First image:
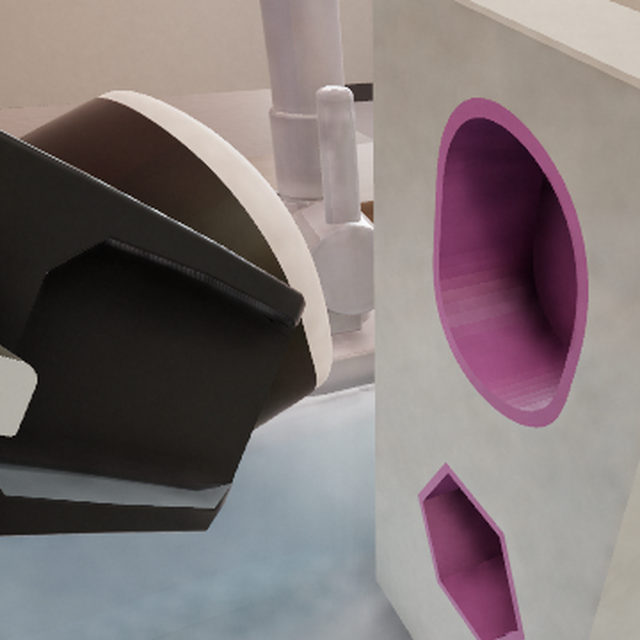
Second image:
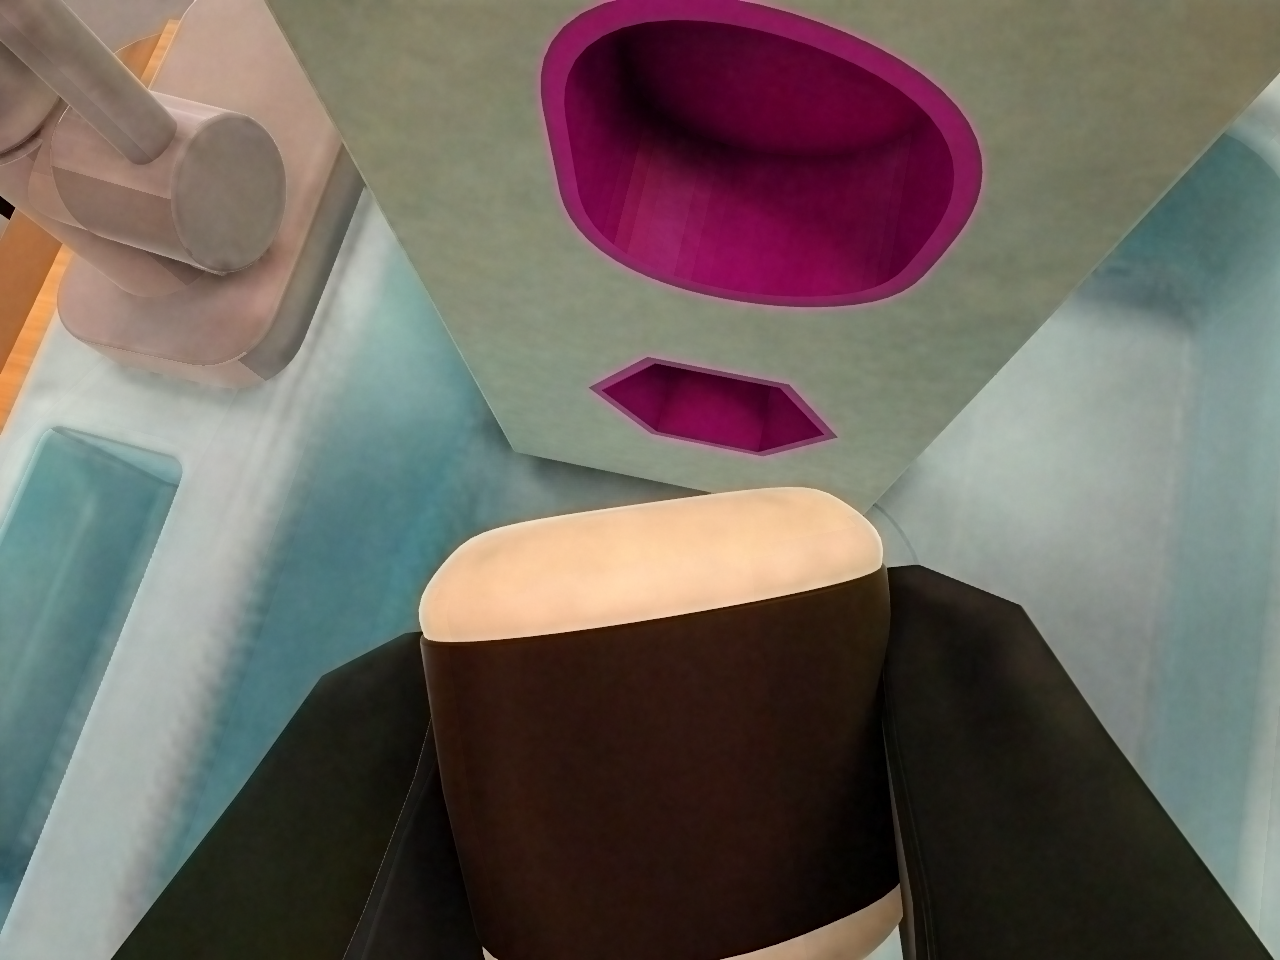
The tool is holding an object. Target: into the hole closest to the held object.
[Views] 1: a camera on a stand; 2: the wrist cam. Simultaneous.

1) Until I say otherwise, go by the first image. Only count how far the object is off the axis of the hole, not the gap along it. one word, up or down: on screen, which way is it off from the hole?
up
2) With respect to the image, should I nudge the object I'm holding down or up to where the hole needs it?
down
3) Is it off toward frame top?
Yes
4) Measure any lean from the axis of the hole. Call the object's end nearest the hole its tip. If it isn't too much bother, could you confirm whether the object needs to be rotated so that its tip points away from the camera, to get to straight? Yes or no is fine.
No
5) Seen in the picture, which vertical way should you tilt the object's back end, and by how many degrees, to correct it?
Up, 21.5°
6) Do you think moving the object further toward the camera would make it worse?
Yes
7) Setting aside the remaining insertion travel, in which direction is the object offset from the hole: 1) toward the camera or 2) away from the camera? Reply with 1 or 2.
1
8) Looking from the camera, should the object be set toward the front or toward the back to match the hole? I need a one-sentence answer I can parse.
It should be set toward the back.
